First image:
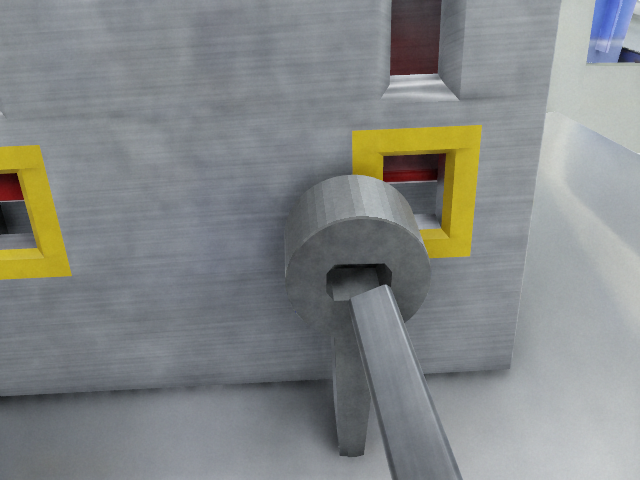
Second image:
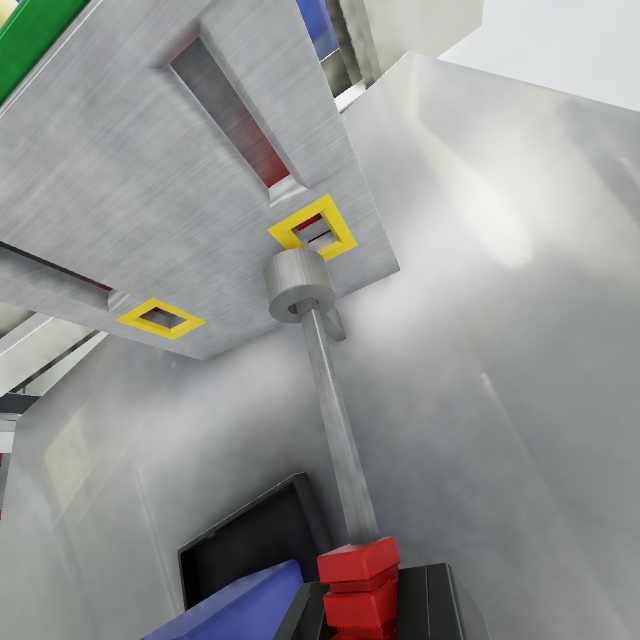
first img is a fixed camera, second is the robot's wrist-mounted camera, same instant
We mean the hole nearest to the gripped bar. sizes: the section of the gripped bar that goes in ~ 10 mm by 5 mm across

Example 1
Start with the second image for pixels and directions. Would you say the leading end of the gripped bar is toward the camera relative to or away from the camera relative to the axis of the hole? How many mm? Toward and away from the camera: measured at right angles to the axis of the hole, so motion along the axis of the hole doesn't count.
Toward, 0.2 mm
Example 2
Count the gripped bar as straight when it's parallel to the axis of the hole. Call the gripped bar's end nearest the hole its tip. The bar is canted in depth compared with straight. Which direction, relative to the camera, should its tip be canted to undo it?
Toward the camera
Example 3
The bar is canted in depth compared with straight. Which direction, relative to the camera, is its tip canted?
Away from the camera
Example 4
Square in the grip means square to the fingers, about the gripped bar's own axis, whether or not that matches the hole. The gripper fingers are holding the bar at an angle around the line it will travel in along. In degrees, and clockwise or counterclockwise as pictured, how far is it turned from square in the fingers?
12 degrees, counterclockwise
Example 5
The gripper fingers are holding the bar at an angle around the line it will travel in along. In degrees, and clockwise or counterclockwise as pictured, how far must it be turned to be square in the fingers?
12 degrees, clockwise
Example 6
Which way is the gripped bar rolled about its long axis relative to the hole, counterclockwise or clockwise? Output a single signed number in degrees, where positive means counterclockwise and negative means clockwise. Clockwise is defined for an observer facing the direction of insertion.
+22
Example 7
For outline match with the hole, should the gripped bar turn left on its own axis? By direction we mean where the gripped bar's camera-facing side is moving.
No
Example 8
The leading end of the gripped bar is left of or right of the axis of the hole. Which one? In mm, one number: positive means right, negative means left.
+2.0
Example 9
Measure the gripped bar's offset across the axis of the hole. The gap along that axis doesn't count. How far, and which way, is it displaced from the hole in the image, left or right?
2.0 mm right
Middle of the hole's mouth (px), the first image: (359,282)
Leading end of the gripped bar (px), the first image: (370,297)
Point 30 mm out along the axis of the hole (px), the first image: (375,370)
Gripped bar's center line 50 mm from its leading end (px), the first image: (420,457)
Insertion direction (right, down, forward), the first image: [-0.06, -0.50, 0.86]
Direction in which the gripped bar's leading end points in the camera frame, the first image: [-0.09, -0.42, 0.90]
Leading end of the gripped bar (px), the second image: (309,314)
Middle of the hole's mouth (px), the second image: (303,305)
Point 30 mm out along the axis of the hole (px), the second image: (316,363)
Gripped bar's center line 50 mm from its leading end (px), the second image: (335,420)
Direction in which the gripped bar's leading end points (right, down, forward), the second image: [-0.22, -0.80, 0.56]
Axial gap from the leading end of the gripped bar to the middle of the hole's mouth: 5.4 mm
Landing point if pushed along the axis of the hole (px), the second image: (307,304)
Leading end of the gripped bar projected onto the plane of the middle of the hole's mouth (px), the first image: (367,283)
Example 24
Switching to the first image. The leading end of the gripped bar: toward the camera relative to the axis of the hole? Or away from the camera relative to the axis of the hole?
Away
